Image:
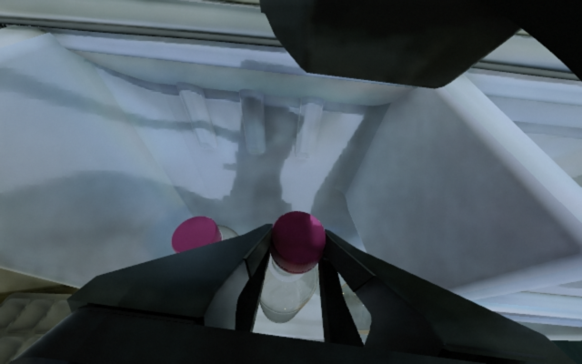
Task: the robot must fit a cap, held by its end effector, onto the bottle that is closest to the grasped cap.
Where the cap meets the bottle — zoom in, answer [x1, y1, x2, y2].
[230, 200, 340, 310]
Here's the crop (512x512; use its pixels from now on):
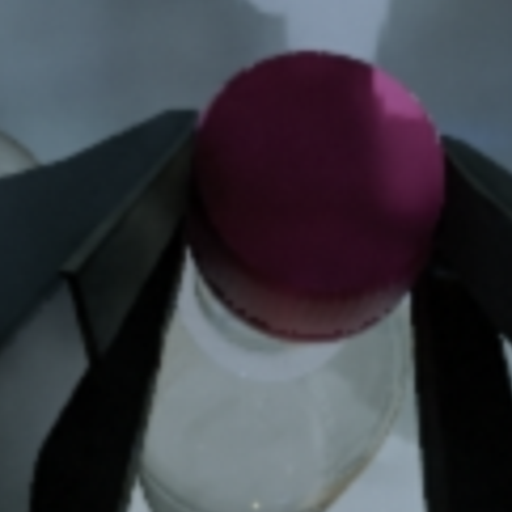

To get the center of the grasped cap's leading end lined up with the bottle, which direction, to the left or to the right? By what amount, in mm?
3.3 mm left

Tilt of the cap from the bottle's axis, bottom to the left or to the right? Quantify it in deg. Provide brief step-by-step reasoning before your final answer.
Bottom at (305, 213)
10 mm back along its center line: (315, 180)
If it were straight, that would be at (313, 179)
The difference has a component of 1.4 px to the right
At about 8.42 px/mm, that's 1.4 / 8.42 = 0.2 mm
Its top leans asin(0.2 / 10) = 1° that way, so its bottom points to the left
=> 1 degree left

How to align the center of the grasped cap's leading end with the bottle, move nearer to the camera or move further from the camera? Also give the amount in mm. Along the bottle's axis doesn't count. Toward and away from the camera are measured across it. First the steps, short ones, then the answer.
Bottom at (305, 213), bottle at (273, 251)
Gap along the axis ≈ 28.1 mm
Pushed straight on, it lands at (287, 286)
Its miss has a component of 30.2 px nearer to the camera
Scale that way ≈ 6.57 px/mm
Offset = 30.2 / 6.57 = 4.6 mm
=> 4.6 mm further

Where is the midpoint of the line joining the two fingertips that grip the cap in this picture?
(309, 162)
